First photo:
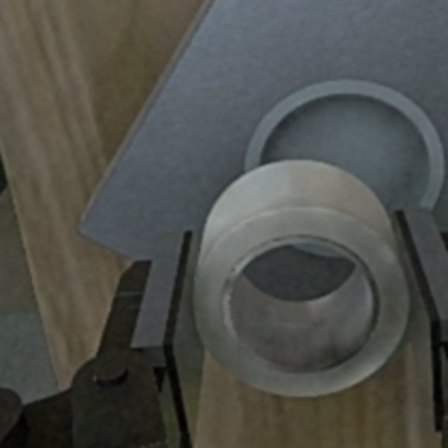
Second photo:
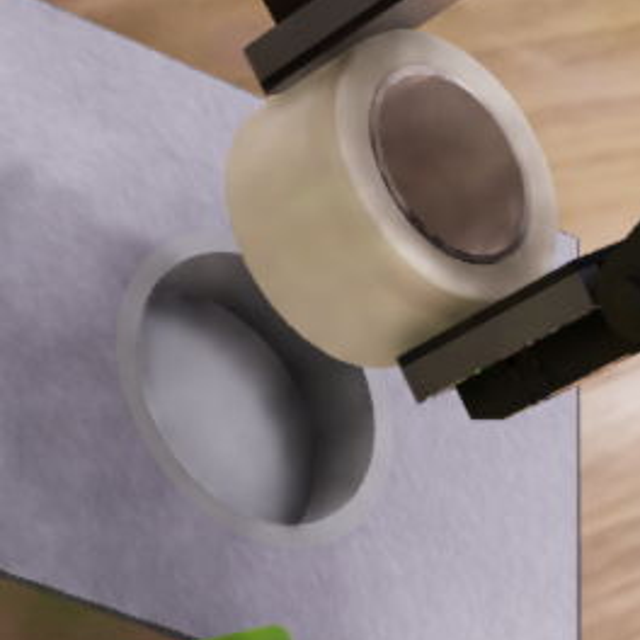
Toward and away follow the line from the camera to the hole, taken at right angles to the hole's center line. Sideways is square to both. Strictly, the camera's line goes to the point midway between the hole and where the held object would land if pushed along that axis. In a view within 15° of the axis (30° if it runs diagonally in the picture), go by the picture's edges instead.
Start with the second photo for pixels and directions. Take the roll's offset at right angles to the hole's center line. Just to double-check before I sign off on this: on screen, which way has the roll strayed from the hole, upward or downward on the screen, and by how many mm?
Upward, 12 mm
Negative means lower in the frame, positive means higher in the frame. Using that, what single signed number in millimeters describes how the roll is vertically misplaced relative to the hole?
+12 mm
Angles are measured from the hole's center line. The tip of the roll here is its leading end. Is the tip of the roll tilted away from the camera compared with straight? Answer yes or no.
no
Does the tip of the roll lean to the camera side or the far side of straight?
It leans to the camera side, by 4°.
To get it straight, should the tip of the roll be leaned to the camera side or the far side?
Lean it 4° to the far side.
